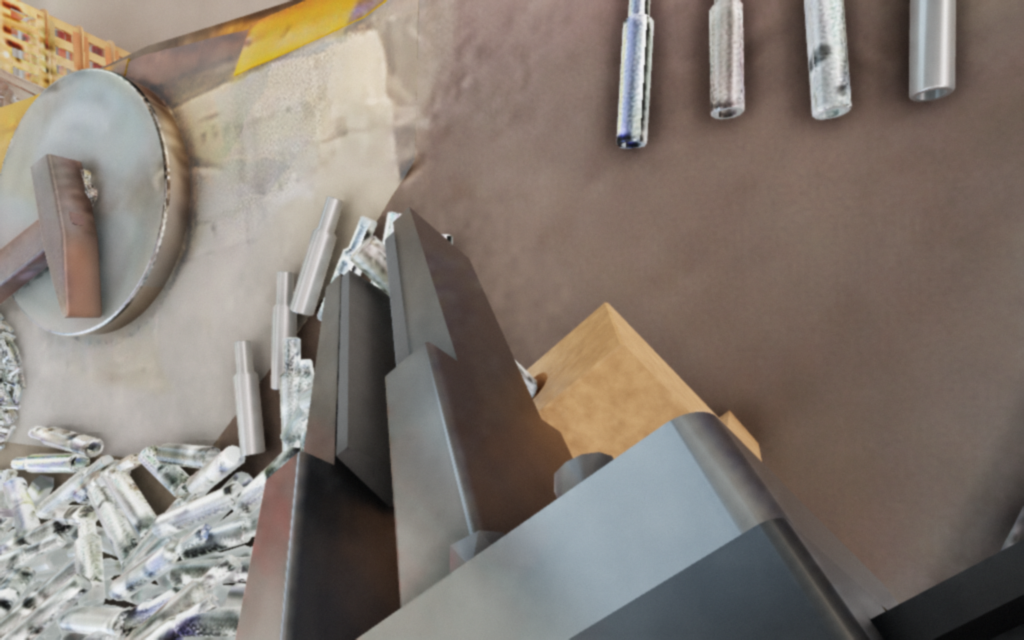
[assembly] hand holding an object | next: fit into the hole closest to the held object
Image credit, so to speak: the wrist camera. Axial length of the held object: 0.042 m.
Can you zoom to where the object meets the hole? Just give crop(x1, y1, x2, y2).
crop(470, 360, 590, 480)
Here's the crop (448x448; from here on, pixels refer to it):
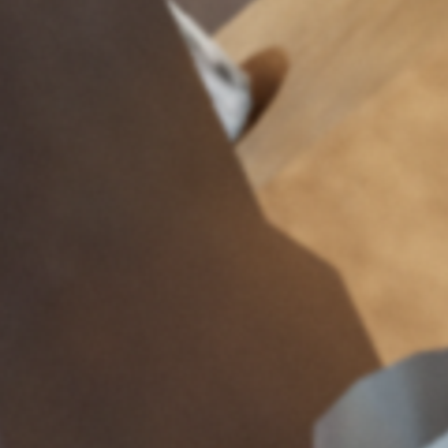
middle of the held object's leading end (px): (193, 140)
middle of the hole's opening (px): (224, 114)
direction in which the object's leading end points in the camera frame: [0.67, 0.67, 0.31]
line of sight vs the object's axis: 66°
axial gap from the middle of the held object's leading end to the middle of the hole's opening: 1 mm
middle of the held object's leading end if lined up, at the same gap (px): (209, 100)
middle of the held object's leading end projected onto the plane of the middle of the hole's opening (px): (208, 155)
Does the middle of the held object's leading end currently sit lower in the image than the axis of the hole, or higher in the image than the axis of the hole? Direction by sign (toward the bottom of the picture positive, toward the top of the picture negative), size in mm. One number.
2
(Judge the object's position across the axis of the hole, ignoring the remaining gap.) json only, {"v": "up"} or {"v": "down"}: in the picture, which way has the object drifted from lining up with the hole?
{"v": "down"}
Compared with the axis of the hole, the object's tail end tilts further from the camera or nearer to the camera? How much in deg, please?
nearer, 6°
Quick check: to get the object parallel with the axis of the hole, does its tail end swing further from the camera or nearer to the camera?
further
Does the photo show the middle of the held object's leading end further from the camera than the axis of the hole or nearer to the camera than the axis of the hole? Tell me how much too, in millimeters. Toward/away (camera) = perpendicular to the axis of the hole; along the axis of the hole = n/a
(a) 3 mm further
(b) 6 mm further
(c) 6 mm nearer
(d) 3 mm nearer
d
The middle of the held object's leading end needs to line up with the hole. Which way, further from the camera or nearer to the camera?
further
